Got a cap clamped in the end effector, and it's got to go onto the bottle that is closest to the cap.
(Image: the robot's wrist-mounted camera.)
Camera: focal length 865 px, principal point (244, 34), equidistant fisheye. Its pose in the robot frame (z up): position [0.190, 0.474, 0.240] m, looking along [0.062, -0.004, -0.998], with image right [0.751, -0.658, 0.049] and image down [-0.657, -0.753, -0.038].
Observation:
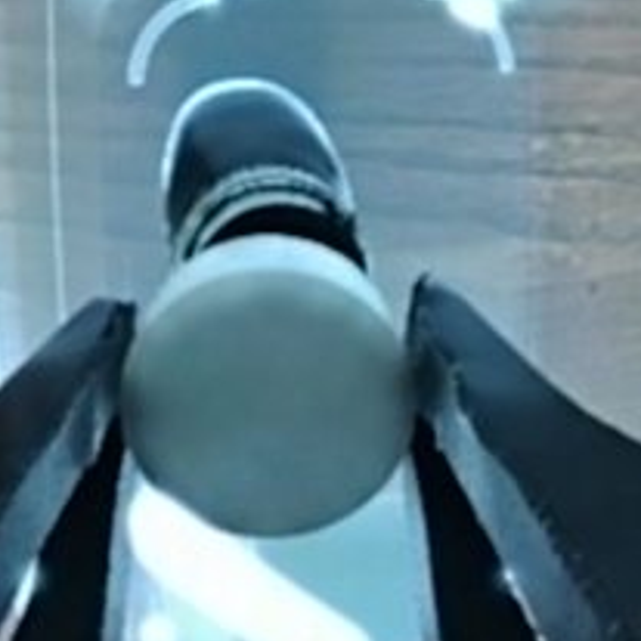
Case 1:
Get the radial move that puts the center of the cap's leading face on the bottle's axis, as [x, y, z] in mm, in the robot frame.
[4.4, 0.2, 0.0]
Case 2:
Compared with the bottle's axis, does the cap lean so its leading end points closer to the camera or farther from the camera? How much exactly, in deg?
2 deg farther
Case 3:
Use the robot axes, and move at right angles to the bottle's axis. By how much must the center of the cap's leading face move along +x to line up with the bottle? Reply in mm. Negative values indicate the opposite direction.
+4
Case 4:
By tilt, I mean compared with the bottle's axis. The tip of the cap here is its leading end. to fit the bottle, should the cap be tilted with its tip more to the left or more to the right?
left
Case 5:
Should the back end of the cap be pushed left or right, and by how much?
Right, 4°
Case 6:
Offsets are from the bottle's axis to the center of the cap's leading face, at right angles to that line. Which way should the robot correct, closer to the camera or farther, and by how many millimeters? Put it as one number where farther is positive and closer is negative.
-2 mm
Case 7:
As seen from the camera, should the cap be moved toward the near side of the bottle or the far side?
near
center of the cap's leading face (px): (268, 364)
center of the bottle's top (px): (280, 291)
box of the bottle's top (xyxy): [189, 202, 370, 375]
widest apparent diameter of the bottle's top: 182 px
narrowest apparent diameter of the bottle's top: 170 px
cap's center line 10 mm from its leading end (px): (268, 395)
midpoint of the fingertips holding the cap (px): (267, 331)
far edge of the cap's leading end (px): (301, 476)
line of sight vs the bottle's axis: 16 deg
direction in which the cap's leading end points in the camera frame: [0.03, 0.05, 1.00]
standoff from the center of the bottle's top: 21 mm
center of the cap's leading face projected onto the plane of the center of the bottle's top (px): (256, 313)
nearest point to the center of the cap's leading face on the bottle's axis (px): (297, 337)
